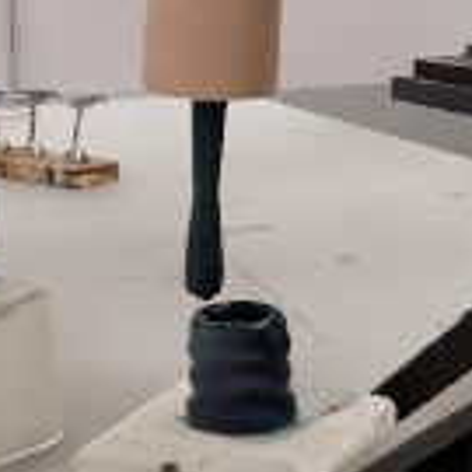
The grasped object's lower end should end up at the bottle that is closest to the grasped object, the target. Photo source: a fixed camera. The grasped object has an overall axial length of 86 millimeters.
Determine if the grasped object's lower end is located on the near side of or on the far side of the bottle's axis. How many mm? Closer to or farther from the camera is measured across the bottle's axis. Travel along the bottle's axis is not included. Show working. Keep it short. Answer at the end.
Bottom at x=202, y=297, bottle at x=237, y=313
Gap along the axis ≈ 1.3 mm
Pushed straight in, it lands at x=203, y=308
Its miss has a component of 5.6 px to the far side
Scale that way ≈ 2.42 px/mm
Offset = 5.6 / 2.42 = 2.3 mm
So: 2.3 mm to the far side
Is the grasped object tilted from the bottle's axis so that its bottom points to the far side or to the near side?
Far side
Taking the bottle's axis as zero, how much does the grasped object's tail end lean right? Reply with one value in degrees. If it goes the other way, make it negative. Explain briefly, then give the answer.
Bottom at x=202, y=297
30 mm back along its center line: x=211, y=42
If it were straight, that would be at x=195, y=40
The difference has a component of 15.9 px right
At about 8.88 px/mm, that's 15.9 / 8.88 = 1.8 mm
Its tail end leans asin(1.8 / 30) = 3° that way, so its bottom points left
So: 3
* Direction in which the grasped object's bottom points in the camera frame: [-0.08, 0.97, 0.21]
